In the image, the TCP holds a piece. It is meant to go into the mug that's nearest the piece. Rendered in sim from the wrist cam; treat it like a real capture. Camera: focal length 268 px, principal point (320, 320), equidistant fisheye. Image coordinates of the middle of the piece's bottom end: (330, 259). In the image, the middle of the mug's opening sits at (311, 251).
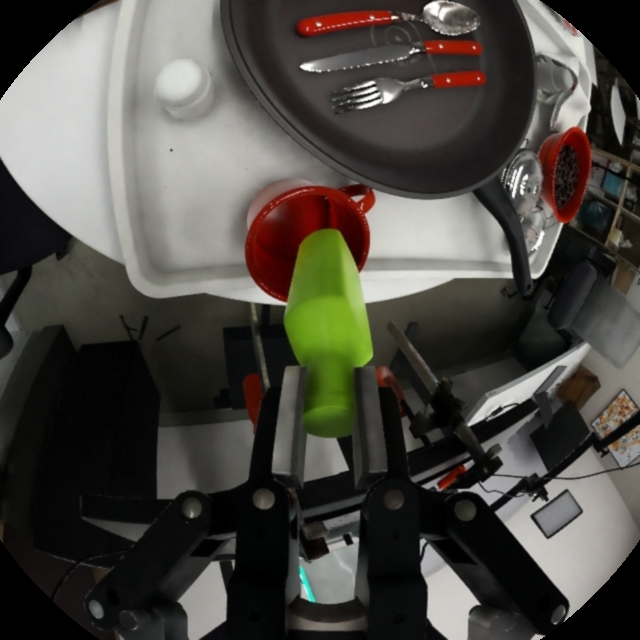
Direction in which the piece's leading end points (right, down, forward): [0.03, -0.62, 0.78]
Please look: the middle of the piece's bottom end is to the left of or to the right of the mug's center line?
Right
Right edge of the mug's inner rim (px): (365, 245)
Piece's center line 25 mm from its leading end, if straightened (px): (344, 277)
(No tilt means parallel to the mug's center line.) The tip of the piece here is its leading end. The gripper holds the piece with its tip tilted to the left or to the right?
The tip is tilted to the right.
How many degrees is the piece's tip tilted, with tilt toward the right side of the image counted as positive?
19°
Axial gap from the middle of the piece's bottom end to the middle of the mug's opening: 14.9 mm
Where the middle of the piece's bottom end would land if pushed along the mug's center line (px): (323, 250)
